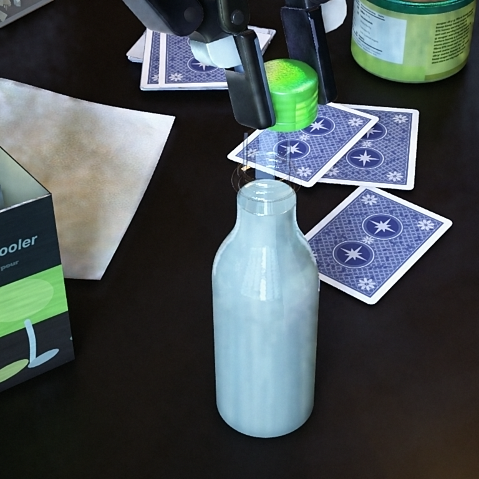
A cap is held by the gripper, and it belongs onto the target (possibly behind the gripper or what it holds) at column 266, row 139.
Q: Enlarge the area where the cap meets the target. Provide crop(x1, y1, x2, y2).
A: crop(190, 0, 370, 180)
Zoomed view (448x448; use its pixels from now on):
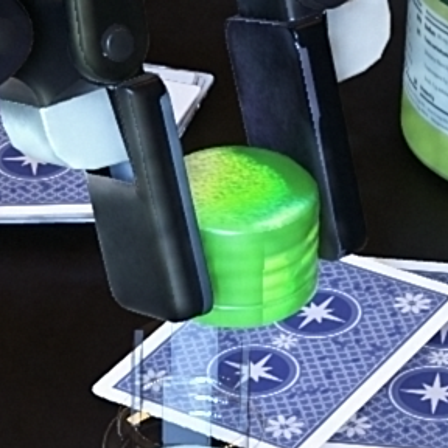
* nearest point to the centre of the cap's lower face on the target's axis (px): [192, 250]
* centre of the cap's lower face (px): [235, 281]
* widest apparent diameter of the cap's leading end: 165 px
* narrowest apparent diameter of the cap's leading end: 92 px
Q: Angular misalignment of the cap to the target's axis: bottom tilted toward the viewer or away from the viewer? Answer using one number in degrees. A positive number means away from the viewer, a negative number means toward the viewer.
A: -0.7
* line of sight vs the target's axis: 54.2°
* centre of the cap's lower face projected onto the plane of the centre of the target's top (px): [233, 379]
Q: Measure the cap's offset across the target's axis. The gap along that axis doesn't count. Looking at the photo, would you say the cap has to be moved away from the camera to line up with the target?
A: Yes
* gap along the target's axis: 1.90 cm
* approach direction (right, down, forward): [0.01, 0.75, 0.66]
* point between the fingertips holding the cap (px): [243, 277]
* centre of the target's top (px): [191, 346]
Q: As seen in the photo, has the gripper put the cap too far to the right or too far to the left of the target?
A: It has put it too far to the right.
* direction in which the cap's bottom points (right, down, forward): [0.02, 0.76, 0.65]
